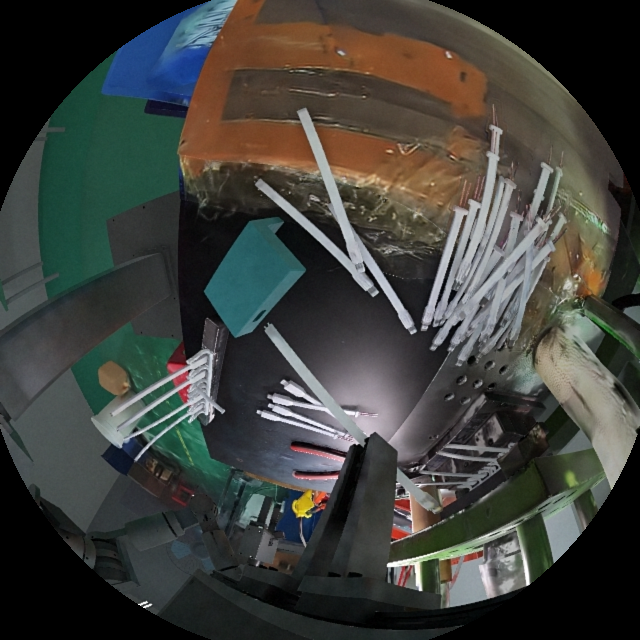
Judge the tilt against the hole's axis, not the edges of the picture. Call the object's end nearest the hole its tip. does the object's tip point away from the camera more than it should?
yes
